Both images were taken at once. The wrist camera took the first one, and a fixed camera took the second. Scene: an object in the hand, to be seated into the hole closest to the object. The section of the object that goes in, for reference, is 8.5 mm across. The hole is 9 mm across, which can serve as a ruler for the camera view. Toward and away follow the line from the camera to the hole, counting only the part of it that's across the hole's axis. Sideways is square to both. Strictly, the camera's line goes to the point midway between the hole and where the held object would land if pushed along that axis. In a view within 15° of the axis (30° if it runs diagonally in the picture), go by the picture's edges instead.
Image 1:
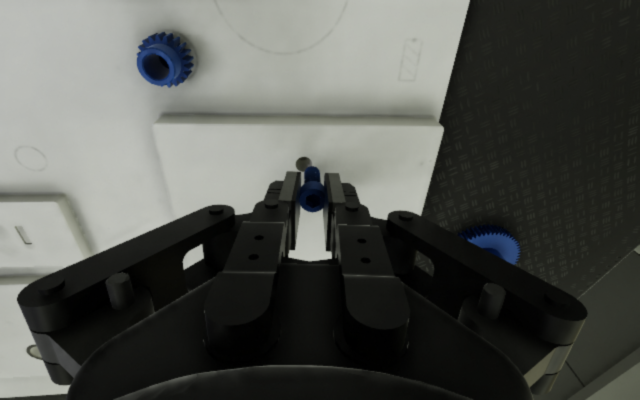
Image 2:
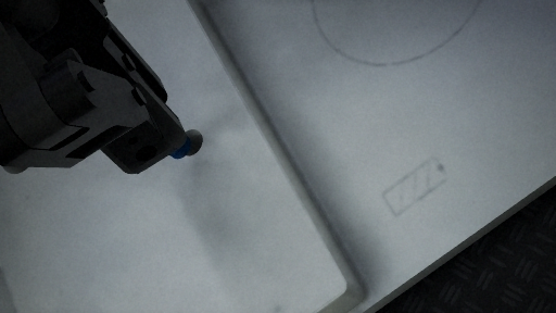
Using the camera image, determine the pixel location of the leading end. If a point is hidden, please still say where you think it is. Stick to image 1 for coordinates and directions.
[312, 172]

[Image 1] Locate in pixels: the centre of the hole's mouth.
[304, 164]

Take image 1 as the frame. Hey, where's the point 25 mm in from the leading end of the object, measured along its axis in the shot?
[312, 196]

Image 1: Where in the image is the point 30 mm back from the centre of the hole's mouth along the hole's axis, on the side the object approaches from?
[307, 194]

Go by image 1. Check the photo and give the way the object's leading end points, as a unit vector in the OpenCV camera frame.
[-0.03, -0.52, 0.85]

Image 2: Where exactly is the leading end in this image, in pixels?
[180, 147]

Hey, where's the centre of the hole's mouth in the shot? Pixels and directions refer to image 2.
[190, 142]

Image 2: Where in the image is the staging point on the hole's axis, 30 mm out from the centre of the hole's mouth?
[137, 110]

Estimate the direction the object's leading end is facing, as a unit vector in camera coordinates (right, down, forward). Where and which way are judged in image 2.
[0.46, 0.38, 0.80]

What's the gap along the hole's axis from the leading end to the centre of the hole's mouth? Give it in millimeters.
6.9 mm

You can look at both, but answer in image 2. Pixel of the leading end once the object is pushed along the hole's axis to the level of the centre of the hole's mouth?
[192, 154]

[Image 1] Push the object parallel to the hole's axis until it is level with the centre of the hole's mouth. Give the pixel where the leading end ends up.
[311, 166]

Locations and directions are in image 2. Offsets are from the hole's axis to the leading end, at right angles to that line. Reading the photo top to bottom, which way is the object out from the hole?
Toward the bottom

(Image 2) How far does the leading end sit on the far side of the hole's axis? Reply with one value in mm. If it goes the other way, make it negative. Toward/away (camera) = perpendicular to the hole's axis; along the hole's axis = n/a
-3.0

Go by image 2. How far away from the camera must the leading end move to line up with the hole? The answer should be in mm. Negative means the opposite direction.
3.0

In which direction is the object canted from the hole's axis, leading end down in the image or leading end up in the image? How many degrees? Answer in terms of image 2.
Down, 4°

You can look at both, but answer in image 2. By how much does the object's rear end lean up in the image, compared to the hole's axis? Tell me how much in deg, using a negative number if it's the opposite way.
4
